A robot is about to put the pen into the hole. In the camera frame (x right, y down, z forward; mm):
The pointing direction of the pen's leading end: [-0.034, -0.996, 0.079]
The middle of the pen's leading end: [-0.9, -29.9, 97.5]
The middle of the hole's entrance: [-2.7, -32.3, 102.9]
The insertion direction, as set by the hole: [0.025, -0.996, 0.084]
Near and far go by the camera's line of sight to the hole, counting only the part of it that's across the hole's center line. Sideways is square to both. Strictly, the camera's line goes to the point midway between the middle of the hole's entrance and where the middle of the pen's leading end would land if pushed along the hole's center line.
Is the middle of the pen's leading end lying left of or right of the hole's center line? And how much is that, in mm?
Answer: 1.7 mm right
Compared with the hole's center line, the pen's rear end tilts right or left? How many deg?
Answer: 3° right
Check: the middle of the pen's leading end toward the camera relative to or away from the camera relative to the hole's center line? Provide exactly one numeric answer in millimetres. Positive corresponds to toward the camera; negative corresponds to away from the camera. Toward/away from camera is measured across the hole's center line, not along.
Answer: +5.3
